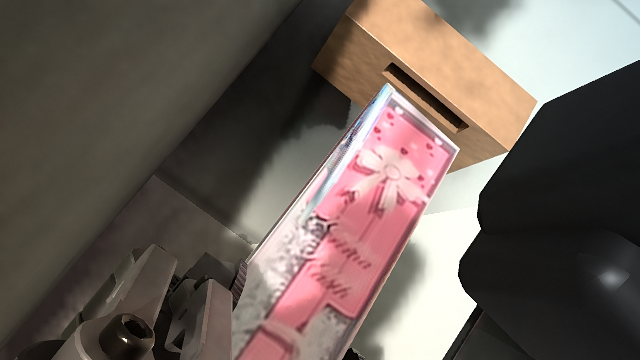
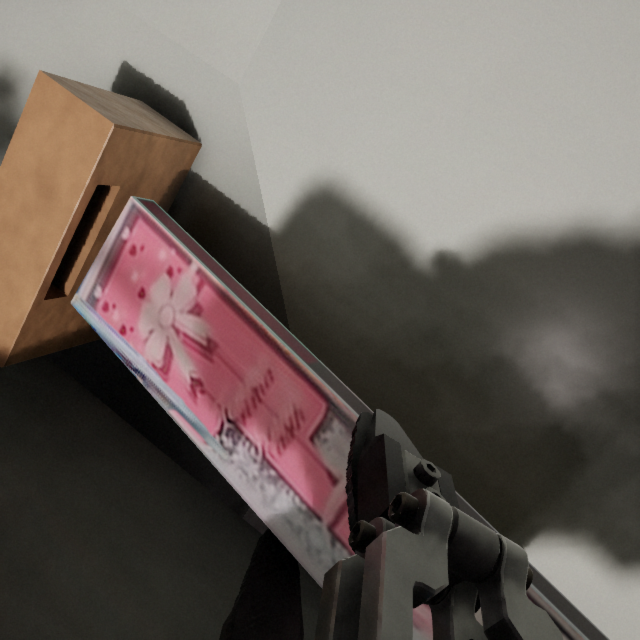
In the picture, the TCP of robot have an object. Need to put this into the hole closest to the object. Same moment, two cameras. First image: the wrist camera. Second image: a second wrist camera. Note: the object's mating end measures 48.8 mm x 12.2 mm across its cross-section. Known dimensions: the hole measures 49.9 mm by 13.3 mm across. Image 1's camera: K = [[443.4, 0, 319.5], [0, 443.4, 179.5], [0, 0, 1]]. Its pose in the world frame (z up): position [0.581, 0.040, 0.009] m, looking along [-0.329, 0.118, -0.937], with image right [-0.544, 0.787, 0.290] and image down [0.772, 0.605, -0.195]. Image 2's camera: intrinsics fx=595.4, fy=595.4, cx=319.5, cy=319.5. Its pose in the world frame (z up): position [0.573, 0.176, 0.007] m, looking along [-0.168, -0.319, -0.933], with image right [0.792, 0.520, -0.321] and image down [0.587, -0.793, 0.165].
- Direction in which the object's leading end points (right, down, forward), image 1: [0.53, -0.69, 0.49]
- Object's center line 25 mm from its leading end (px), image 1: (395, 154)
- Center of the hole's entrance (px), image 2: (81, 243)
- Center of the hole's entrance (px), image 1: (424, 99)
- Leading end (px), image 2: (110, 251)
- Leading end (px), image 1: (417, 120)
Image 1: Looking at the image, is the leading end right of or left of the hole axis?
Right
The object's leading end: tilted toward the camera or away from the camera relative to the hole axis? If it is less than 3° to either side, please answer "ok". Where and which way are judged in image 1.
Away
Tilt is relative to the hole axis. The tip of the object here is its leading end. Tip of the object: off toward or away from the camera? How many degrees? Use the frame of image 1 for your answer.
Away, 11°
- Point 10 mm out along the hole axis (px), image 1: (415, 113)
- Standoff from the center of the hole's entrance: 10.5 mm
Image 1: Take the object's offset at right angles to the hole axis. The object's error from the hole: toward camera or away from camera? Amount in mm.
Away from camera, 3.4 mm.
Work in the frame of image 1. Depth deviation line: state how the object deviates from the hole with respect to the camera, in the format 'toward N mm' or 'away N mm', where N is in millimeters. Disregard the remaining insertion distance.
away 3.4 mm
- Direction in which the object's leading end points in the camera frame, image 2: [-0.69, -0.65, 0.31]
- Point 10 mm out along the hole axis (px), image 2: (101, 259)
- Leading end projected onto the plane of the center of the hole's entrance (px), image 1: (427, 105)
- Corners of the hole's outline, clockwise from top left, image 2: (96, 184), (121, 186), (68, 296), (42, 300)
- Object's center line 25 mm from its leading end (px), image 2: (152, 294)
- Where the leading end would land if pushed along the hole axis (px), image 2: (90, 235)
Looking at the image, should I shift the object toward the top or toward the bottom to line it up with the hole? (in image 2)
Shift it toward the bottom of the image.
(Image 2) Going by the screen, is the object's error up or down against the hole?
The error is up on the screen.
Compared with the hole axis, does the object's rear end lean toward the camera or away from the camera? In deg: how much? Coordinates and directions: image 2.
8° toward
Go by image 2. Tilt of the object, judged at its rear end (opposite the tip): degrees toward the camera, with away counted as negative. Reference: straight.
8°
